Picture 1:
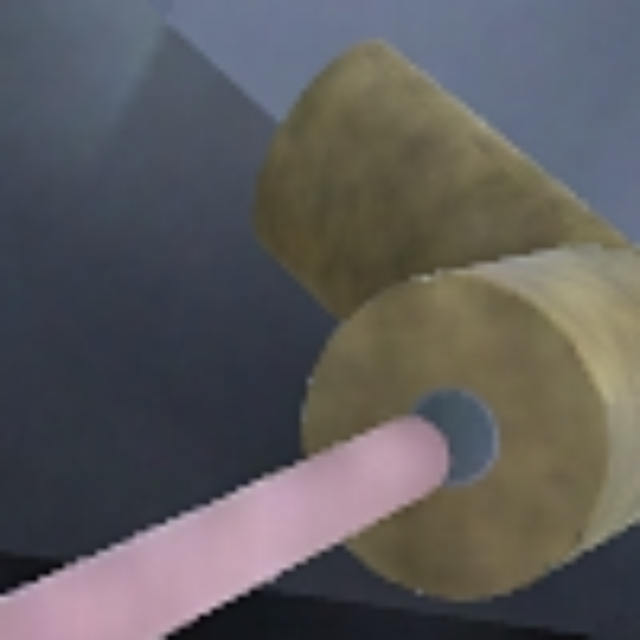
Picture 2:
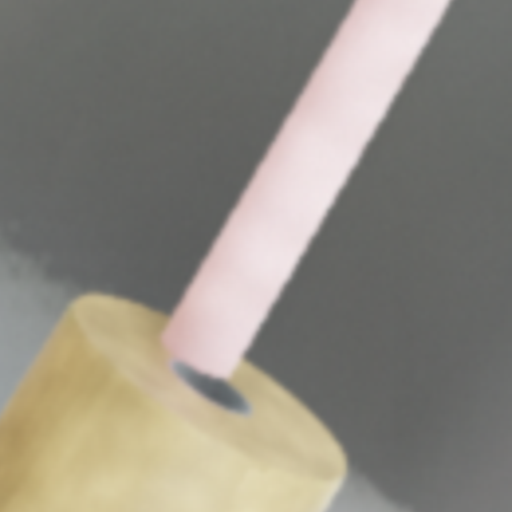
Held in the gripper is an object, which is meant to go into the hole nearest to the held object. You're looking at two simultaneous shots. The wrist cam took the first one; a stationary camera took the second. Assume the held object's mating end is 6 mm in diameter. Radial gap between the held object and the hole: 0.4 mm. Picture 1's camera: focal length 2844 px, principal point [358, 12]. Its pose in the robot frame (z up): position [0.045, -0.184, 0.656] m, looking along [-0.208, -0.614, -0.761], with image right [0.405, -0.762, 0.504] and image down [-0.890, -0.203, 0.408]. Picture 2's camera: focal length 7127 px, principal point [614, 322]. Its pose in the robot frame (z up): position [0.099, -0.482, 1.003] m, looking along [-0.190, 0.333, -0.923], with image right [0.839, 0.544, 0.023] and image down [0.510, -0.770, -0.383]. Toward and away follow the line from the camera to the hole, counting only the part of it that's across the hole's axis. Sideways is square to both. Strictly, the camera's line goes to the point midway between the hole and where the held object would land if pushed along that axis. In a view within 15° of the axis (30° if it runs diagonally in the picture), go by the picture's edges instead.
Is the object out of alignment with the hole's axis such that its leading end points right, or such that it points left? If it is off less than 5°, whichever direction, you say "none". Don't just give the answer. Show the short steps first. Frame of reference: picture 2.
Leading end at [195, 356]
20 mm back along its center line: [326, 131]
If it were straight, that would be at [335, 137]
The difference has a component of 10.5 px left
At about 13.51 px/mm, that's 10.5 / 13.51 = 0.8 mm
Its tail end leans asin(0.8 / 20) = 2° that way, so its leading end points right
Answer: none

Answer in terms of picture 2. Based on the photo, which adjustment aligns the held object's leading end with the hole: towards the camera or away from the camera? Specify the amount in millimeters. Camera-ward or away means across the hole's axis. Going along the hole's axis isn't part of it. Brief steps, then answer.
Picture 2: leading end at [195, 356], hole at [210, 386]
Picture 1: leading end at [411, 456], hole at [451, 437]
Let g be the gap along the axis, d the offset away from picture 2's camera, and s the offset to the right in picture 2
s ≈ -2.2 mm
In picture 2 it looks 1.3 mm out along the axis: 0.96 g + 0.26 d = 1.3
In picture 1 it looks 3.3 mm out along the axis: 0.33 g + 0.76 d - 0.56 s = 3.3
Solving: g = 0.7 mm, d = 2.4 mm
Answer: Towards, 2.4 mm
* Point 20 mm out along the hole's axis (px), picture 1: [359, 472]
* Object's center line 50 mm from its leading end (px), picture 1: [126, 597]
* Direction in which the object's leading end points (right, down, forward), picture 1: [0.35, -0.02, 0.94]
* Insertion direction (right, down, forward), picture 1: [0.34, 0.02, 0.94]
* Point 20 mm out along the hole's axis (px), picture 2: [351, 166]
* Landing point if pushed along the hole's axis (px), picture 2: [190, 363]
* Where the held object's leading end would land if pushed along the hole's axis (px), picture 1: [414, 455]

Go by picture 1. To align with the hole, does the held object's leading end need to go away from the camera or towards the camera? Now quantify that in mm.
Towards, 3.2 mm

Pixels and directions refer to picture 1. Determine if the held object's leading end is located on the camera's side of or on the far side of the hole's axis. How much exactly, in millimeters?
Far side, 3.2 mm
